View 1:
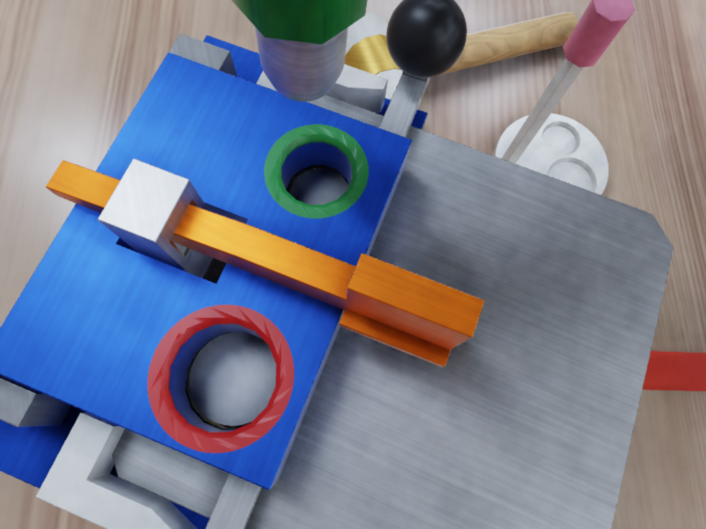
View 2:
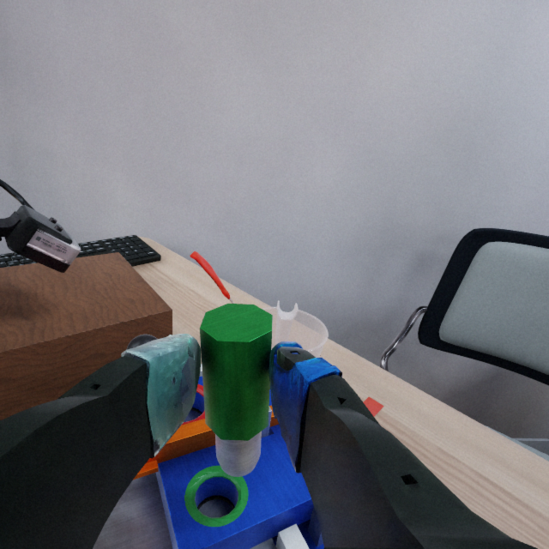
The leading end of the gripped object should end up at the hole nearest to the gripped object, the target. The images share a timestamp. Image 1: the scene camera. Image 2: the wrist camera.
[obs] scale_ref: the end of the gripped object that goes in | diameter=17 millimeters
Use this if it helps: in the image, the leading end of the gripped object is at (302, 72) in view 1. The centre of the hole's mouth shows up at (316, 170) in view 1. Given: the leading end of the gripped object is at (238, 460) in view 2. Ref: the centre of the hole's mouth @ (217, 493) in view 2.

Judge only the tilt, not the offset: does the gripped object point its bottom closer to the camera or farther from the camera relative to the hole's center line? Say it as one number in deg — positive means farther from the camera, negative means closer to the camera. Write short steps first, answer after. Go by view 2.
Bottom at (238, 460)
50 mm back along its center line: (237, 355)
If it were straight, that would be at (249, 355)
The difference has a component of 0.3 px closer to the camera
At about 1.88 px/mm, that's 0.3 / 1.88 = 0.2 mm
Its rear end leans asin(0.2 / 50) = 0° that way
So: 0
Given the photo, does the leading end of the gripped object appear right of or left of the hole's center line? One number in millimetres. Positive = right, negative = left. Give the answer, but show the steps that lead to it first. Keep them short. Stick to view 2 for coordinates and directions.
Bottom at (238, 460), hole at (217, 493)
Gap along the axis ≈ 27.3 mm
Pushed straight in, it lands at (234, 505)
Its miss has a component of 17.9 px right
Scale that way ≈ 2.36 px/mm
Offset = 17.9 / 2.36 = 7.6 mm
So: 7.6
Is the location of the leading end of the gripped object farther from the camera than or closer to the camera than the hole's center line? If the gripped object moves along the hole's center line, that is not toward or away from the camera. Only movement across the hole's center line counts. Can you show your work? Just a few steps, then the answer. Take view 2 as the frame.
View 2: bottom at (238, 460), hole at (217, 493)
View 1: bottom at (302, 72), hole at (316, 170)
Let g be the gap along the axis, d the offset away from view 2's camera, and s the offset to the right in view 2
s ≈ 7.6 mm
In view 2 it looks 11.1 mm out along the axis: 0.56 g + 0.83 d - 0.03 s = 11.1
In view 1 it looks 20.5 mm out along the axis: 0.46 g - 0.54 d + 0.7 s = 20.5
Solving: g = 27.4 mm, d = -4.8 mm
So: Closer
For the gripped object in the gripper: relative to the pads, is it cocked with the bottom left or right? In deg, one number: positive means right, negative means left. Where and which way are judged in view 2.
1
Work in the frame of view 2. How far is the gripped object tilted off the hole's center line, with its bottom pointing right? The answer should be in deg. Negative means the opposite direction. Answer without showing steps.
4
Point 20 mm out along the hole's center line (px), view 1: (312, 127)
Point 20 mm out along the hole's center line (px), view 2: (219, 461)
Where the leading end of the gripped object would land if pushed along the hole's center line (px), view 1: (310, 140)
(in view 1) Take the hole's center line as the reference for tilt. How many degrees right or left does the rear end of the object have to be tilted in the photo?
3° left.
